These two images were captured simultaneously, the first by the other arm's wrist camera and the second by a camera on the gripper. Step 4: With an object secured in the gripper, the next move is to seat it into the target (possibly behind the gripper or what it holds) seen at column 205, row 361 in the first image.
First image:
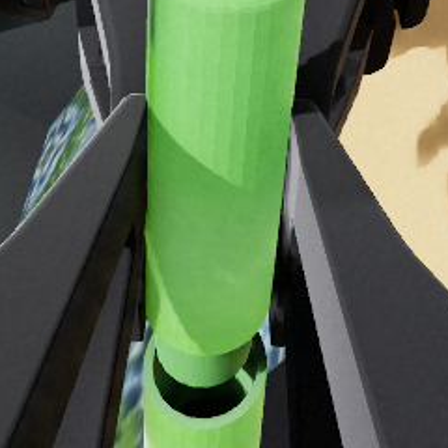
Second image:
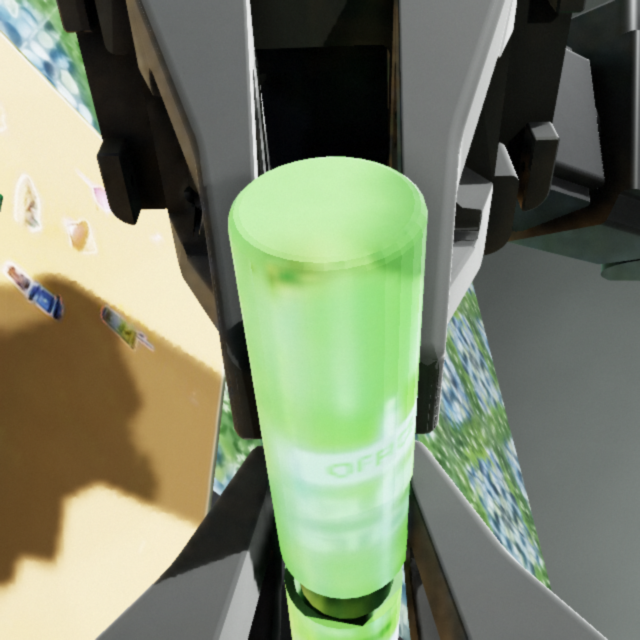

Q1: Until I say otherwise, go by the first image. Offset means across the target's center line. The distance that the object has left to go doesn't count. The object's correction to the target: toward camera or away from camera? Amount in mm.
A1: Toward camera, 1.8 mm.
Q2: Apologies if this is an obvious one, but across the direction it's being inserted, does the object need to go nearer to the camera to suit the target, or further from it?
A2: nearer
